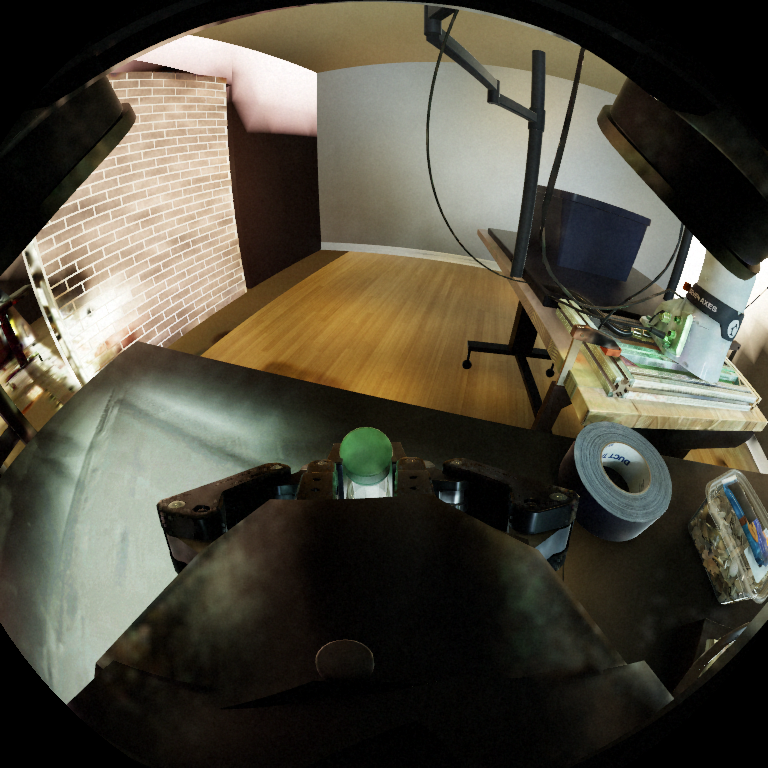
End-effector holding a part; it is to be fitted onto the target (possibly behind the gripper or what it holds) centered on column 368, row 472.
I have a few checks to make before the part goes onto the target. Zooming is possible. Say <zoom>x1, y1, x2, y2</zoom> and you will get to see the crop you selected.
<zoom>310, 400, 430, 520</zoom>
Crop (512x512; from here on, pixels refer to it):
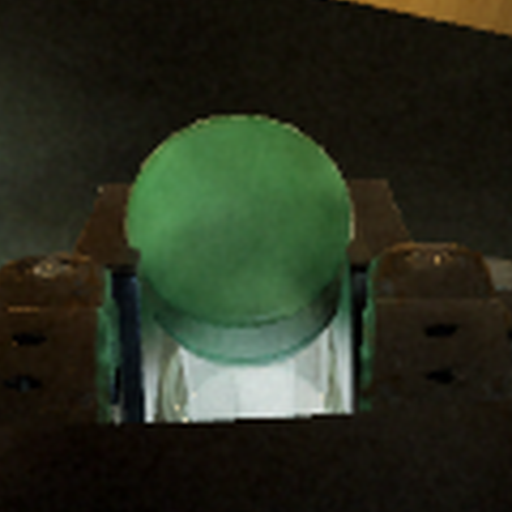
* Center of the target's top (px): (247, 308)
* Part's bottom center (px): (245, 273)
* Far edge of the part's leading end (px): (239, 180)
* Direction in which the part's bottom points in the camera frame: [-0.02, 0.51, 0.86]
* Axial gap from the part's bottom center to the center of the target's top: 5.5 mm
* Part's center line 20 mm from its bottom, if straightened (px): (239, 171)
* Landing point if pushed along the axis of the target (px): (246, 298)

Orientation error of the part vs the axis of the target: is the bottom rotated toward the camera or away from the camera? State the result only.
Away

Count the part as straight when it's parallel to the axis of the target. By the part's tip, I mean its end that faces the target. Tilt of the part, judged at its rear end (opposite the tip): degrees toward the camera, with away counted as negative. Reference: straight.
20°
